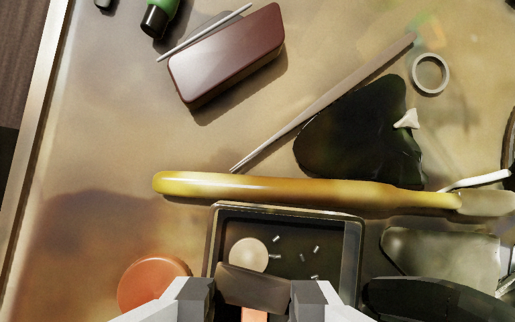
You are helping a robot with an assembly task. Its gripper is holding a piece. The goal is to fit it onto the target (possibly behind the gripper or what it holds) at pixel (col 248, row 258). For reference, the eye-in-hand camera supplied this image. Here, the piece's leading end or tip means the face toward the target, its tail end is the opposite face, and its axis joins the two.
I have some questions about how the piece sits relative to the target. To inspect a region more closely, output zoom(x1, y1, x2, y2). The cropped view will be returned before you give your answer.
zoom(180, 180, 310, 310)
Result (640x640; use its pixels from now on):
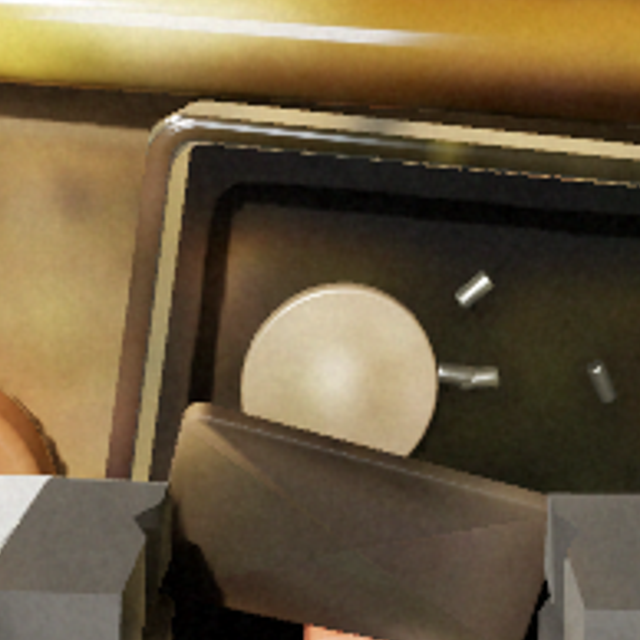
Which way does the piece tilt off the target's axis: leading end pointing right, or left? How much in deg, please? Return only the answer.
7.7° right
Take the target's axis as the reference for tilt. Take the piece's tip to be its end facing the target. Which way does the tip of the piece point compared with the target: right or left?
Right
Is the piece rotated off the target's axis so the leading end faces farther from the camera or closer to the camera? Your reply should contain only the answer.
Closer
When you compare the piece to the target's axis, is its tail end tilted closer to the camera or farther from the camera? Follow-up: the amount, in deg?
10.7° farther
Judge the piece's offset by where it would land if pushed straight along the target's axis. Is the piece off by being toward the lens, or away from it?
Away from the lens, 2.0 mm.
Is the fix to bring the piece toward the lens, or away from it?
Toward the lens, 2.0 mm.
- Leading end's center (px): (357, 526)
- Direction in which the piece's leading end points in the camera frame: [0.01, -0.16, 0.99]
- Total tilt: 13.2°
